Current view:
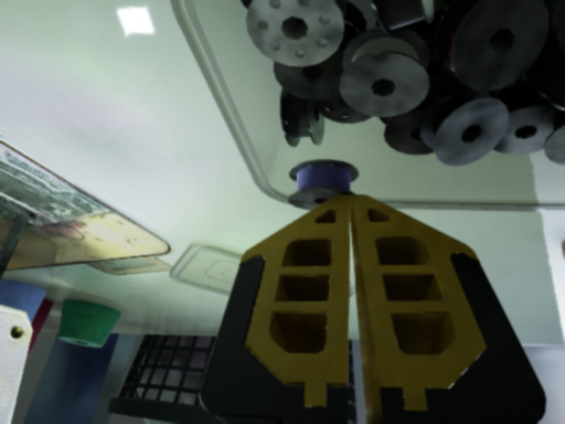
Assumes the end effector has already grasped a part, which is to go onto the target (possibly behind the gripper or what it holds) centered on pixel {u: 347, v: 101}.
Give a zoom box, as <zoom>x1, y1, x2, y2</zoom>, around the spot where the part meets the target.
<zoom>200, 40, 420, 260</zoom>
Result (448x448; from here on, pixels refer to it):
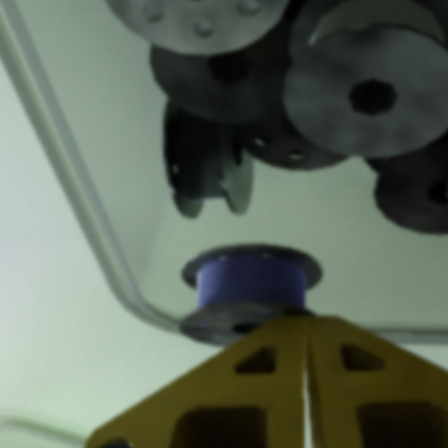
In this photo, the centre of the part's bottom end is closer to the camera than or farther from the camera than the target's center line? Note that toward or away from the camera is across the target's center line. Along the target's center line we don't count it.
farther
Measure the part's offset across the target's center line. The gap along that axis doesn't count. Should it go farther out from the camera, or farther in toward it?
Farther in toward the camera, 7.0 mm.
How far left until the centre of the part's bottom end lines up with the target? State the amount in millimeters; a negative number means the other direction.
-4.9
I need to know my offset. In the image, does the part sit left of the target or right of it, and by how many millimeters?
Left of it, 4.9 mm
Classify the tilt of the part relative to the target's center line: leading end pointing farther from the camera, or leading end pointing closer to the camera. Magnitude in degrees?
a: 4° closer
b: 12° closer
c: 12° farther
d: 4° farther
b
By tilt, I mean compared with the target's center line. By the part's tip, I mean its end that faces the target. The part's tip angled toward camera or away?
toward
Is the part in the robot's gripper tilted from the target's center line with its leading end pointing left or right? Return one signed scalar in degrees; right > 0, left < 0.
-5
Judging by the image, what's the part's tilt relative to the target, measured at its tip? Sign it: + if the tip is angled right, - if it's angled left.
-5°
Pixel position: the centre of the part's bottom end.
(251, 272)
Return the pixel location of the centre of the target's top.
(299, 125)
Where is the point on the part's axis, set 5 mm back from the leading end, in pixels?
(251, 304)
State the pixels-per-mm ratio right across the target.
6.6
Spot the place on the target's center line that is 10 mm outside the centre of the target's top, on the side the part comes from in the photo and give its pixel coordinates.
(294, 177)
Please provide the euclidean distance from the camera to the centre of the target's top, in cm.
14.0 cm
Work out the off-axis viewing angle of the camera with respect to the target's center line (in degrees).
47
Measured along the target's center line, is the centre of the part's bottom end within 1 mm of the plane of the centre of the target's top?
no
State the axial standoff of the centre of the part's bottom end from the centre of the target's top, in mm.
22.6
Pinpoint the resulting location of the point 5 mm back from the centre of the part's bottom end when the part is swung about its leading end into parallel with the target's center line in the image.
(248, 300)
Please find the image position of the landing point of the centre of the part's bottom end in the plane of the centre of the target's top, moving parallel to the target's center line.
(265, 154)
